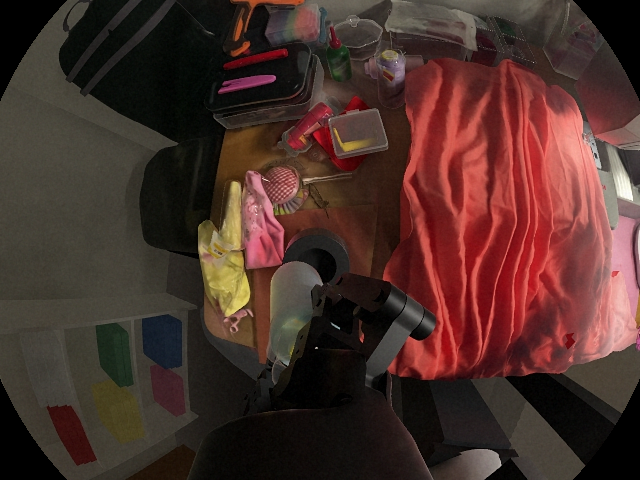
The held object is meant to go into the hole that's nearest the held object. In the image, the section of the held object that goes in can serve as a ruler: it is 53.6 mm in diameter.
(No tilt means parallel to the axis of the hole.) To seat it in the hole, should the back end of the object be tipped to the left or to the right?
left
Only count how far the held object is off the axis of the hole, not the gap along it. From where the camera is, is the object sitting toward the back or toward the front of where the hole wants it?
front
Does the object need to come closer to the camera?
No.
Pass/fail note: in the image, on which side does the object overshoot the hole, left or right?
Left
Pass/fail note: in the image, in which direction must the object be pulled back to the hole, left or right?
Right
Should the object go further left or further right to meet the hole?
right
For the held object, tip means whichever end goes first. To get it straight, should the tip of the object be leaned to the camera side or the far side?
Lean it 5° to the camera side.
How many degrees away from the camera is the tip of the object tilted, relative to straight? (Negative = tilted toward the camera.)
5°
